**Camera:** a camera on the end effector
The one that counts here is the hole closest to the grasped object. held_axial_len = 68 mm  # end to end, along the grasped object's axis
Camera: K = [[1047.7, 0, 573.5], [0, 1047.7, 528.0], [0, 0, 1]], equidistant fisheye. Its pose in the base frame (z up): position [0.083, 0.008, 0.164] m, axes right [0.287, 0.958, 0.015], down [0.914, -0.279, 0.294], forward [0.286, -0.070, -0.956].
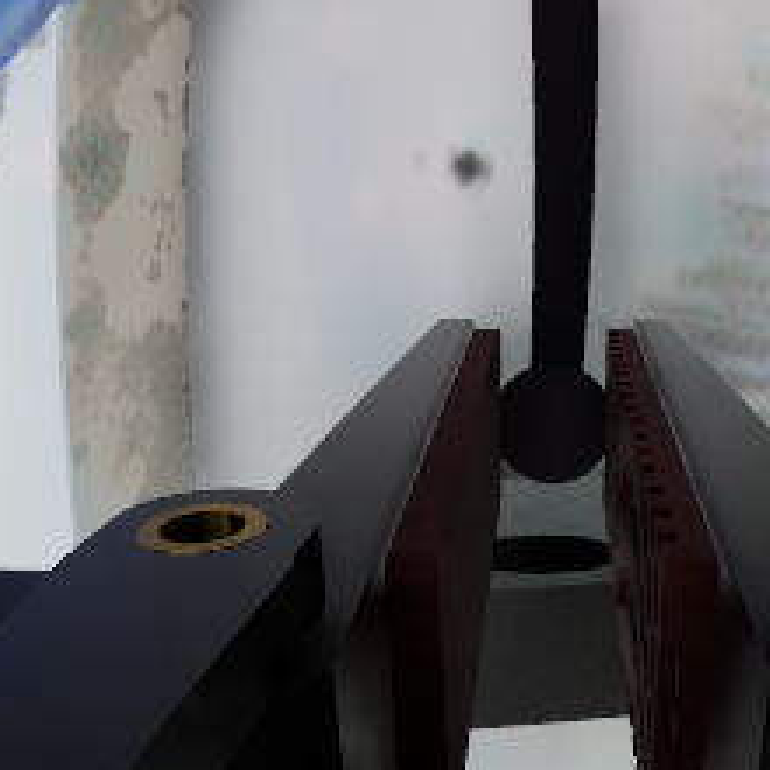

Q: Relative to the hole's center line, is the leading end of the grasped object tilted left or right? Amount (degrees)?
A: Left, 1°
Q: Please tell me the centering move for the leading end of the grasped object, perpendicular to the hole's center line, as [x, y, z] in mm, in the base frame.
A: [-0.4, -1.4, -2.1]
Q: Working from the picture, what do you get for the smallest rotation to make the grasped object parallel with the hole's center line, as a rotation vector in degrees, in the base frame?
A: [0, -1, 1]
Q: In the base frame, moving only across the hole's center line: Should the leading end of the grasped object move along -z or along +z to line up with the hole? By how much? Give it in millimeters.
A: -z, 2.1 mm
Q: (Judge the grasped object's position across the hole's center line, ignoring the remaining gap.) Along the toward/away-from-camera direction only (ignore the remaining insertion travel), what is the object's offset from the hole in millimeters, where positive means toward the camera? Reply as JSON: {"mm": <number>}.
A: {"mm": 2.1}
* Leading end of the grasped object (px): (553, 483)
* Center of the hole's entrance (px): (542, 553)
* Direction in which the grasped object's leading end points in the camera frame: [-0.01, 0.95, 0.31]
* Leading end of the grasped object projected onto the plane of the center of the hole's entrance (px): (554, 558)
